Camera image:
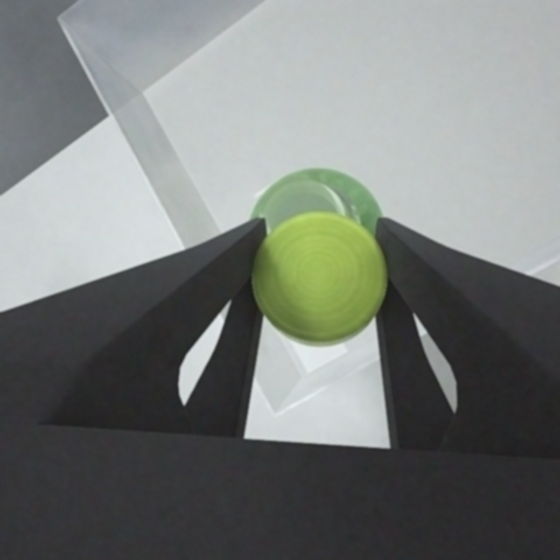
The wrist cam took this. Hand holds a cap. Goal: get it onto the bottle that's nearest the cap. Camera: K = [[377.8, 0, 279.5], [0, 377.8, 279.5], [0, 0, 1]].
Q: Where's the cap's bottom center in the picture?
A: [319, 284]
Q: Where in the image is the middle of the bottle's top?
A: [297, 217]
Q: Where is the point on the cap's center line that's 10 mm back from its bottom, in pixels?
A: [318, 274]
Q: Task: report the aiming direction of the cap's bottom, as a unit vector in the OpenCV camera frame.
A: [0.12, 0.23, 0.96]
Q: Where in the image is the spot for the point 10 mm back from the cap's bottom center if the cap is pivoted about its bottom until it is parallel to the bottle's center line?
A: [314, 283]
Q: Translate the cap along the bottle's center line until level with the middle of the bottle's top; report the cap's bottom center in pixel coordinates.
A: [328, 286]
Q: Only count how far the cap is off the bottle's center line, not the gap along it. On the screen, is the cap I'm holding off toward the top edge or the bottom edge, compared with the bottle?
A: bottom
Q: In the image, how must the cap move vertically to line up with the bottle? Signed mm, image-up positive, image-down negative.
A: +22.6 mm
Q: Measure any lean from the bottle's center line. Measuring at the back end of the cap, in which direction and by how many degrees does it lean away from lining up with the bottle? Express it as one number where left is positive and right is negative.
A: -5°
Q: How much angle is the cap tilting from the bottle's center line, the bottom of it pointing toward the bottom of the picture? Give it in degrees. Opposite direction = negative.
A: 11
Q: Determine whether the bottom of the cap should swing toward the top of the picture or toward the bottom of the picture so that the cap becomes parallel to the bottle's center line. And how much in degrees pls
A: 11° up
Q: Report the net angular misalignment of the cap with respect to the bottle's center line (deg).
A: 12
